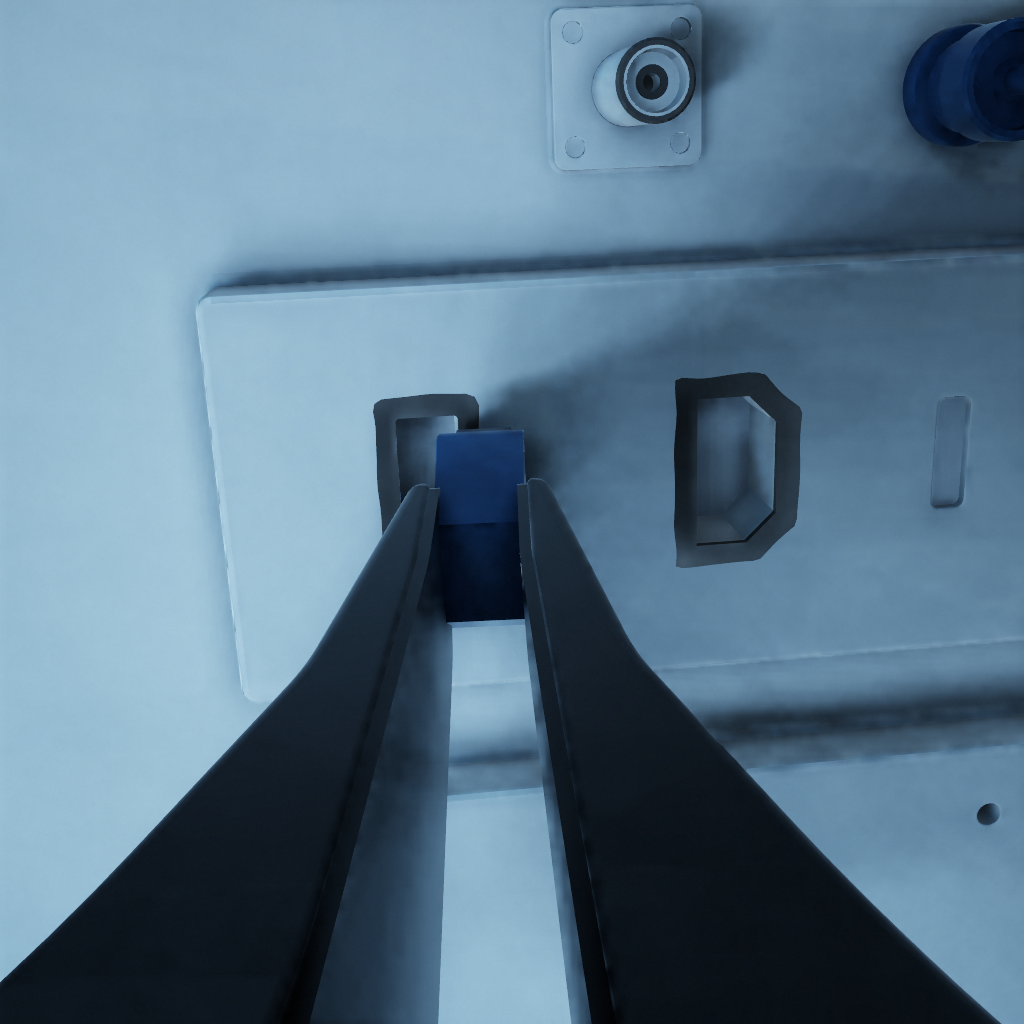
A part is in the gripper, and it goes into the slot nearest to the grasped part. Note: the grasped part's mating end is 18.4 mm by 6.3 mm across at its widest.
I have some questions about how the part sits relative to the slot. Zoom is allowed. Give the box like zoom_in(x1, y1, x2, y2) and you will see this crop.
zoom_in(330, 280, 680, 630)
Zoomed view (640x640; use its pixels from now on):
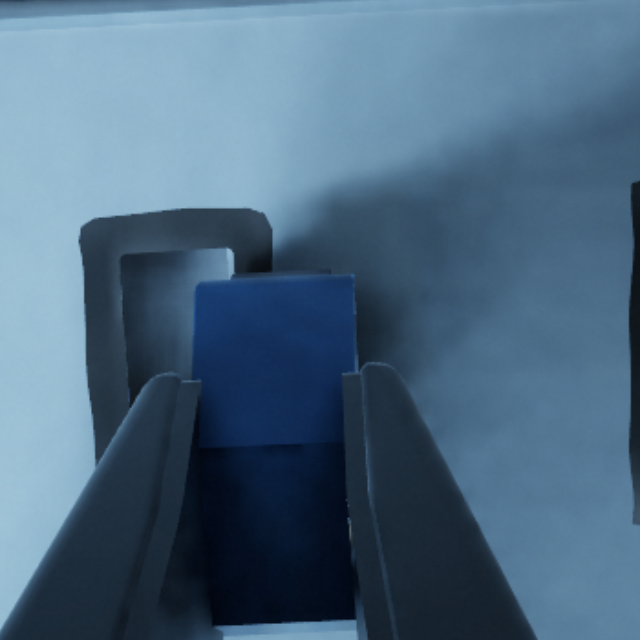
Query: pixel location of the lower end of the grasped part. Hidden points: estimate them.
(288, 413)
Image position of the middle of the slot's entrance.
(185, 395)
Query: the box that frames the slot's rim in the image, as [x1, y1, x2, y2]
[117, 246, 250, 540]
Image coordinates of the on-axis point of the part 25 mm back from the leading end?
(278, 525)
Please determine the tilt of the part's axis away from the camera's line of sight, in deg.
14°
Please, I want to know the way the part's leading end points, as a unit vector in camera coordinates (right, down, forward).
[0.00, -0.24, 0.97]
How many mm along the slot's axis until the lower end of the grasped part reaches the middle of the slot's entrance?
2.9 mm
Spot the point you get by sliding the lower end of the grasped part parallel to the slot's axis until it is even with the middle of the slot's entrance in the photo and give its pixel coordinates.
(285, 400)
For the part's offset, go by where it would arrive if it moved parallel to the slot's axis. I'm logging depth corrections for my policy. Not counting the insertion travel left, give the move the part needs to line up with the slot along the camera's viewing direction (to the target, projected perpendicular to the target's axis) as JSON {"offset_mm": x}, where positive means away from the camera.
{"offset_mm": -1.7}
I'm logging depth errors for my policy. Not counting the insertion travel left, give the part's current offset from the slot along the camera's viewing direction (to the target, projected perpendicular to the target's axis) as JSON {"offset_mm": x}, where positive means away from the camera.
{"offset_mm": 1.7}
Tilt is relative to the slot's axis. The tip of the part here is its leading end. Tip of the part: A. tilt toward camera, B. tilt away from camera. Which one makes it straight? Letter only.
A
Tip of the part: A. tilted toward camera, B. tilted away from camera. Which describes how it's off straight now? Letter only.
B
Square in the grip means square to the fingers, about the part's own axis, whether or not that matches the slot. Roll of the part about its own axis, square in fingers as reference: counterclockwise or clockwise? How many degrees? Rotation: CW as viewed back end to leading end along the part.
Clockwise, 1°
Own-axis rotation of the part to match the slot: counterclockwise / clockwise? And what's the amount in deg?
0°
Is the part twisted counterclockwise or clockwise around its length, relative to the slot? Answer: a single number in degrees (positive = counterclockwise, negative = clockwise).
0
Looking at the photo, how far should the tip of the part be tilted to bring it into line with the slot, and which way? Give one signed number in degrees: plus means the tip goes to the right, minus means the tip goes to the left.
-5°
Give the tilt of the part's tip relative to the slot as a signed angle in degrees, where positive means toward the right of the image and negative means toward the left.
+5°
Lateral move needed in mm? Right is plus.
-6.3 mm
